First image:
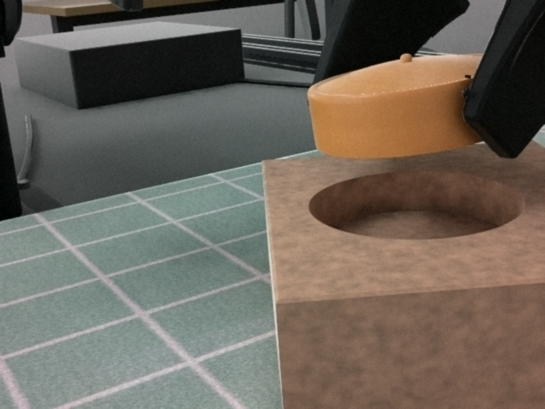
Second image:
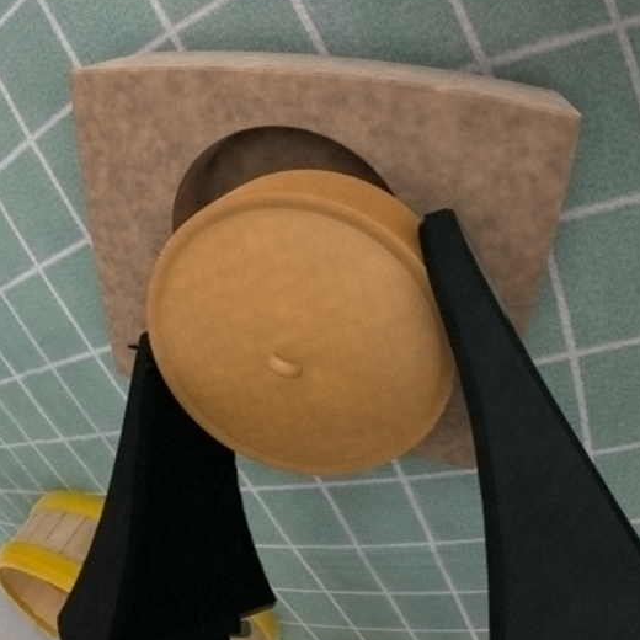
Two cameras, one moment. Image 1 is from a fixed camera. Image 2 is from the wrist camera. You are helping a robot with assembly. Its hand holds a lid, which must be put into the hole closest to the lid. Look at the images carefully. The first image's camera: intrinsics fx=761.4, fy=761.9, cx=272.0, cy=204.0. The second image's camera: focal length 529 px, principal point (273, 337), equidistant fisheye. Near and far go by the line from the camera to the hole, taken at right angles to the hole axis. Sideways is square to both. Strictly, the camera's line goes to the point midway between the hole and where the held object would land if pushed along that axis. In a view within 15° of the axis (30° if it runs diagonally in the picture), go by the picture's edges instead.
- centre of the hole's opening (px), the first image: (413, 201)
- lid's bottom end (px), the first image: (414, 130)
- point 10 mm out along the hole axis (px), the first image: (413, 168)
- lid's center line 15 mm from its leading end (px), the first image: (408, 82)
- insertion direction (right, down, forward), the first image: [0.07, 0.95, 0.32]
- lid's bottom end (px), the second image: (313, 312)
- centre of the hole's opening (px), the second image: (284, 252)
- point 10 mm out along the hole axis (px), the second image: (269, 270)
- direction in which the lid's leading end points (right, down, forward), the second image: [0.31, -0.47, 0.82]
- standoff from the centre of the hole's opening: 18.1 mm
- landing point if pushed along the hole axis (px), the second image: (335, 274)
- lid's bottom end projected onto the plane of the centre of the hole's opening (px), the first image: (415, 187)
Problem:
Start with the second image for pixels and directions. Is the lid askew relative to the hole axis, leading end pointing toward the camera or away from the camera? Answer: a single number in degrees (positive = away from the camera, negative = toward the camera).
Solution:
6
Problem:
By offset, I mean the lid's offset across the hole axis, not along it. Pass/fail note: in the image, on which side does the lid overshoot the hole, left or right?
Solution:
Right
